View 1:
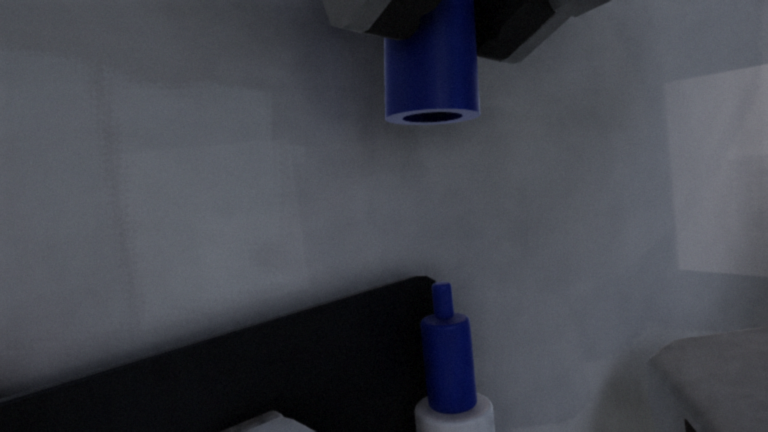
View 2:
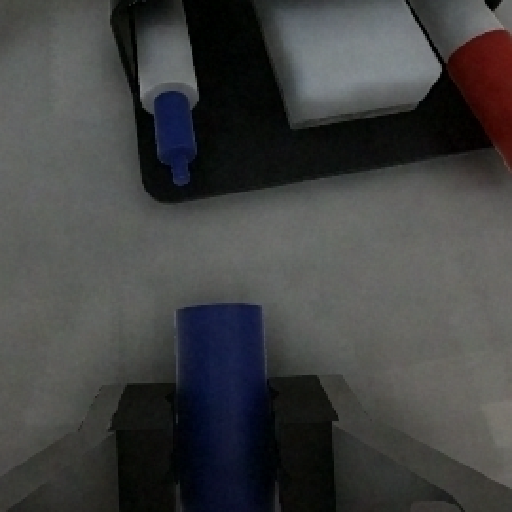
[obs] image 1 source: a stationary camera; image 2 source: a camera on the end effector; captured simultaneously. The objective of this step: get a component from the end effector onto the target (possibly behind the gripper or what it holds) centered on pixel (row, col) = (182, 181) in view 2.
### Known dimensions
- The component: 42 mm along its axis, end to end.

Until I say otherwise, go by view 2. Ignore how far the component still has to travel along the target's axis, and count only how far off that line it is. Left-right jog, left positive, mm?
3.9 mm
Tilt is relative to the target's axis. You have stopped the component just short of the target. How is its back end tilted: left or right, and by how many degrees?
Left, 7.3°
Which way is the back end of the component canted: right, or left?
It's canted left.
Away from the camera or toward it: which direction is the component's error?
Toward the camera.
